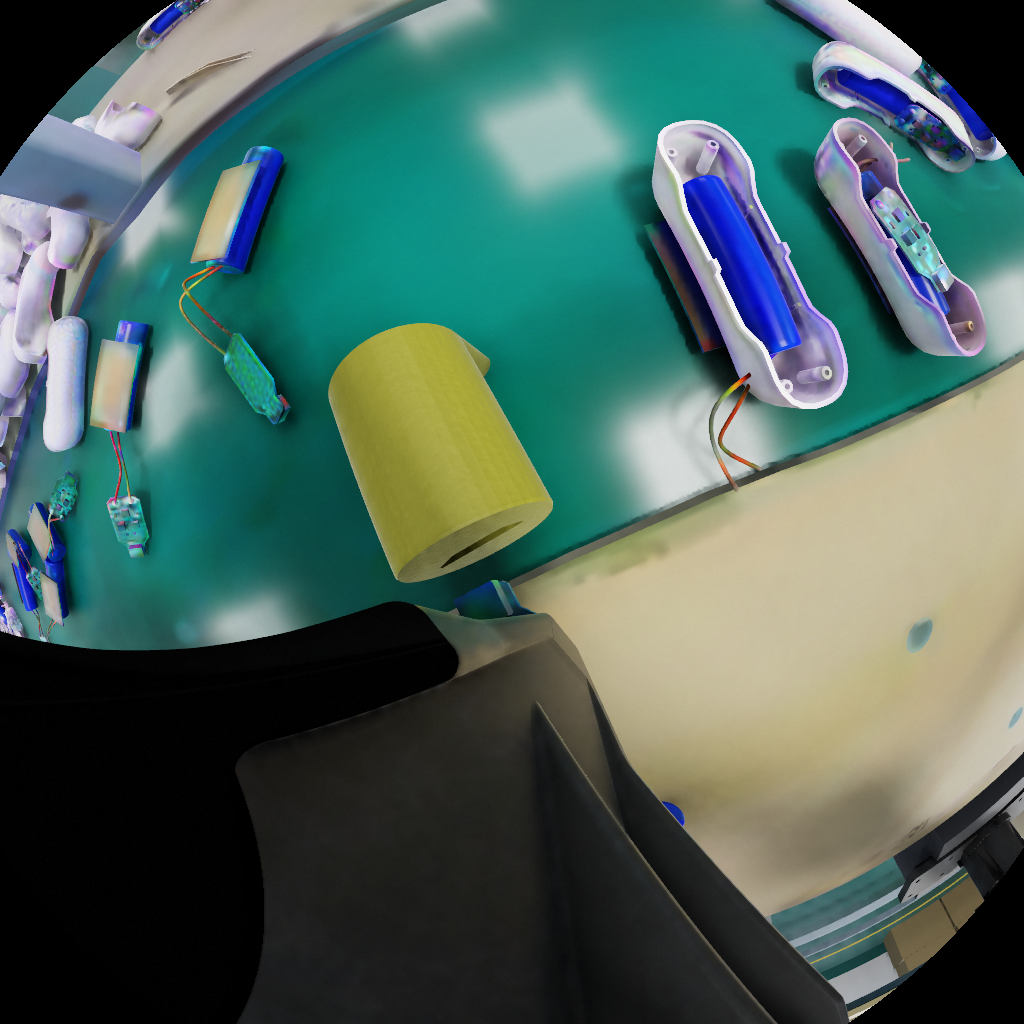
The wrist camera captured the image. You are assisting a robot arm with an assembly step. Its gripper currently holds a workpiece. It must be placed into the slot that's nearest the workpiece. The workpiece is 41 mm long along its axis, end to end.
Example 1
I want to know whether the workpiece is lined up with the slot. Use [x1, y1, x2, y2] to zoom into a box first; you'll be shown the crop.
[320, 420, 550, 650]
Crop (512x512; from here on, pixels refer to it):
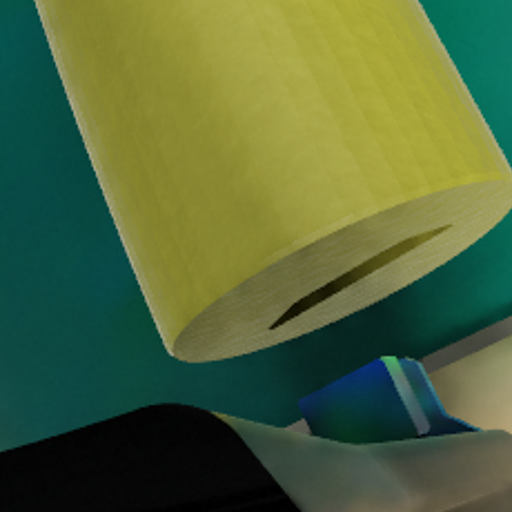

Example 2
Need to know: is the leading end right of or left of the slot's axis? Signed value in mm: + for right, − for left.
-4.1

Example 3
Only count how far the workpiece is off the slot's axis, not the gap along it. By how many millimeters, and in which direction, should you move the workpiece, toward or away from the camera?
6.8 mm away from the camera

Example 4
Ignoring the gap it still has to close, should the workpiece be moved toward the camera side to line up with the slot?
No
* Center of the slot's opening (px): (348, 278)
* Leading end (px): (347, 377)
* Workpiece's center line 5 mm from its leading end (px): (372, 428)
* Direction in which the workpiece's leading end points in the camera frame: [-0.44, -0.87, 0.22]
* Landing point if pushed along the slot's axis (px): (302, 283)
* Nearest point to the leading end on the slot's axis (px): (391, 365)
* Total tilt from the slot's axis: 1.2 deg
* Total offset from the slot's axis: 7.9 mm
